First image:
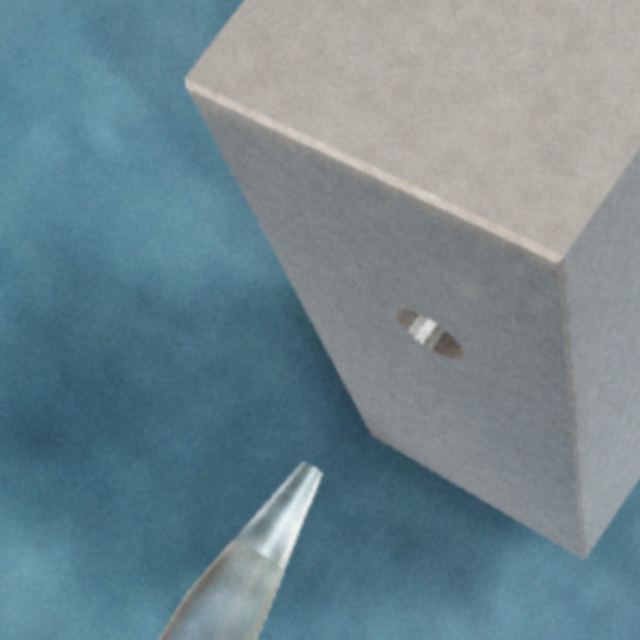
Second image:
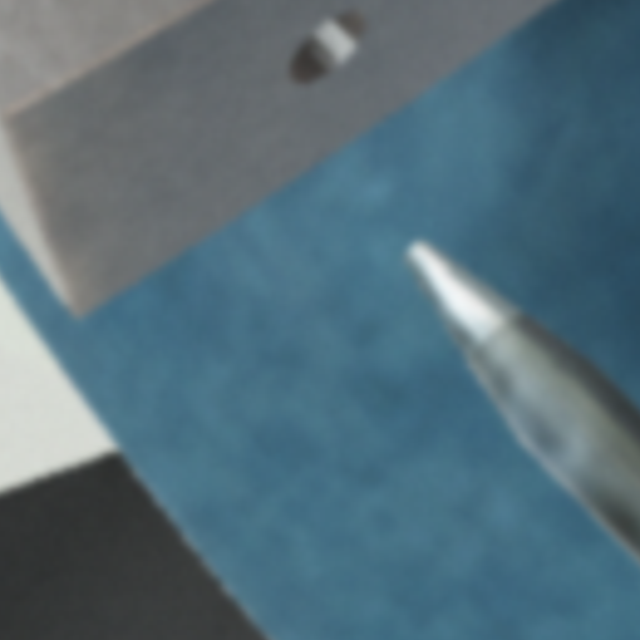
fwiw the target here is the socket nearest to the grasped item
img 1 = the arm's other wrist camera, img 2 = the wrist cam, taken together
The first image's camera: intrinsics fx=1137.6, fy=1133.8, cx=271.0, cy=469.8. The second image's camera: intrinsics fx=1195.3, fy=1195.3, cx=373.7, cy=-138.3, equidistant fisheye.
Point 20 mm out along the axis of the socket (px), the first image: (342, 458)
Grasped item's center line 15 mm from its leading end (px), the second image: (516, 358)
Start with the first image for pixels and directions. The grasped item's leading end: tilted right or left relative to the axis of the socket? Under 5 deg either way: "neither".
neither
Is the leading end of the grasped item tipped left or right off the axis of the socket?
Left
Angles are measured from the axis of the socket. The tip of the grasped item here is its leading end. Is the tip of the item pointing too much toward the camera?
No
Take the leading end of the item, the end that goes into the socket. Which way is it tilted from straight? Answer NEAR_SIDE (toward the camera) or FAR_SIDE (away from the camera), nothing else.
FAR_SIDE
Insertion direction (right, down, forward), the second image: [-0.64, -0.59, 0.49]
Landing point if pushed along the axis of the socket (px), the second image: (263, 83)
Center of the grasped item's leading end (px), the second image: (415, 250)
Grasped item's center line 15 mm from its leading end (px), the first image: (247, 574)
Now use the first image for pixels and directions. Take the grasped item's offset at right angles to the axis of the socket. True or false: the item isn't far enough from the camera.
True
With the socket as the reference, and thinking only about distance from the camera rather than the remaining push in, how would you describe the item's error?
Closer to the camera than the target
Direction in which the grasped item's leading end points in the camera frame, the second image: [-0.61, -0.54, 0.57]
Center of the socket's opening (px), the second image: (327, 48)
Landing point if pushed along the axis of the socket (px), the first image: (426, 307)
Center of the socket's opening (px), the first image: (430, 334)
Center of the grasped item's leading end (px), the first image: (312, 468)
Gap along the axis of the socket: 24.6 mm
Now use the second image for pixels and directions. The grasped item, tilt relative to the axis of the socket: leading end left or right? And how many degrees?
0.0 deg
